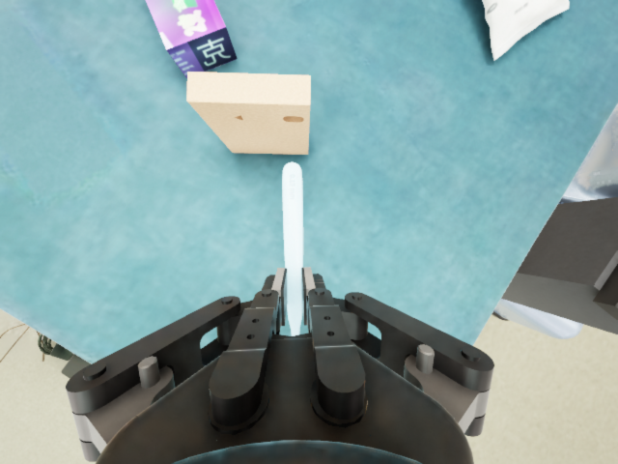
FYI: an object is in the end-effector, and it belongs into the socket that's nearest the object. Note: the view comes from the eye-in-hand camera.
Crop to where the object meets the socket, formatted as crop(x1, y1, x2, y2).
crop(230, 100, 390, 260)
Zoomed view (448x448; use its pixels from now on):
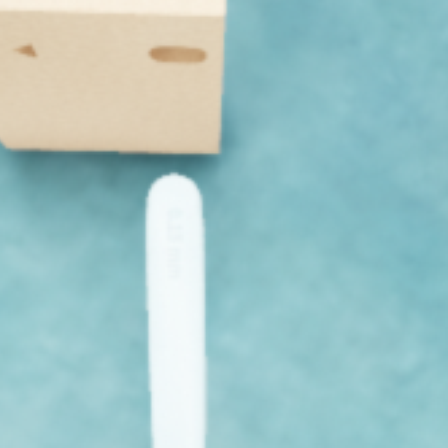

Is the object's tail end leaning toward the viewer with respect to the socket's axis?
yes

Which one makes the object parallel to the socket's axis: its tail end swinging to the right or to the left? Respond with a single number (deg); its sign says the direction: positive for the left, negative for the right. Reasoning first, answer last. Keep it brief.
Leading end at [174, 175]
50 mm back along its center line: [173, 352]
If it were straight, that would be at [171, 356]
The difference has a component of 2.0 px to the right
At about 3.75 px/mm, that's 2.0 / 3.75 = 0.5 mm
Its tail end leans asin(0.5 / 50) = 1° that way, so its leading end points to the left
Final answer: 1

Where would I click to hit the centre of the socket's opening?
[178, 55]

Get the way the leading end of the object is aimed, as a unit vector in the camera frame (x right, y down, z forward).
[-0.01, -0.98, 0.19]

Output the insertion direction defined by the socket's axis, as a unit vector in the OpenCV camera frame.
[0.02, -1.00, 0.02]

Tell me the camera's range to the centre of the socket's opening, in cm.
19.2 cm

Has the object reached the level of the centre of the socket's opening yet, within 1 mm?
no

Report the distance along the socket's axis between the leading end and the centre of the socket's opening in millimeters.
33.4 mm

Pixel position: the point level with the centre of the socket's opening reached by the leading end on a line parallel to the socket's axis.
[176, 55]
